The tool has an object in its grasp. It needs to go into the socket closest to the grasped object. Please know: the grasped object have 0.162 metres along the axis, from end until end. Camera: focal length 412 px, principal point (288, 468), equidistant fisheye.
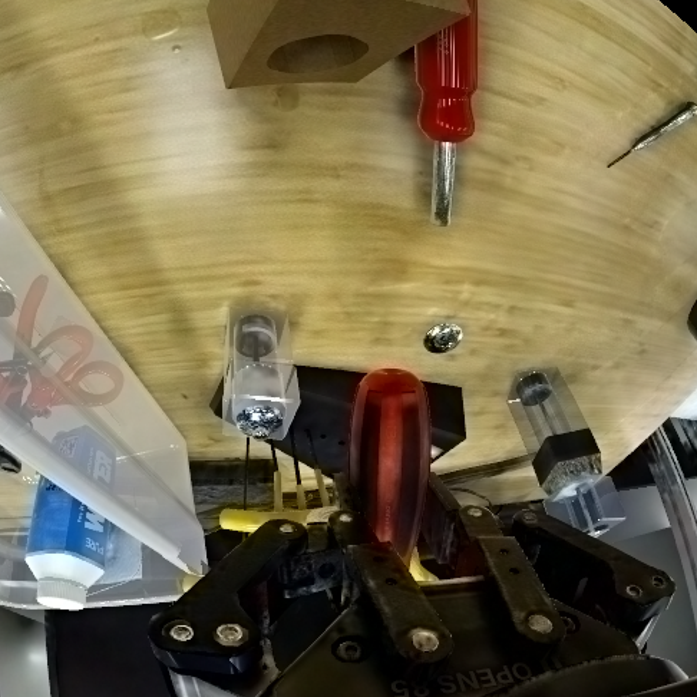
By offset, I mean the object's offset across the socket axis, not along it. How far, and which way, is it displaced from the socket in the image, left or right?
5 mm right
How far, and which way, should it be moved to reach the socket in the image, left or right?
5 mm left
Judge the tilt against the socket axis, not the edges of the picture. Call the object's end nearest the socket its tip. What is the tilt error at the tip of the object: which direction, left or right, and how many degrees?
Right, 6°
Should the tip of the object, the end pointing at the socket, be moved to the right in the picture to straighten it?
No
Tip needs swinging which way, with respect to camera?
Toward the camera.
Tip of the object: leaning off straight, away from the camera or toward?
Away
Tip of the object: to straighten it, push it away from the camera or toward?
Toward
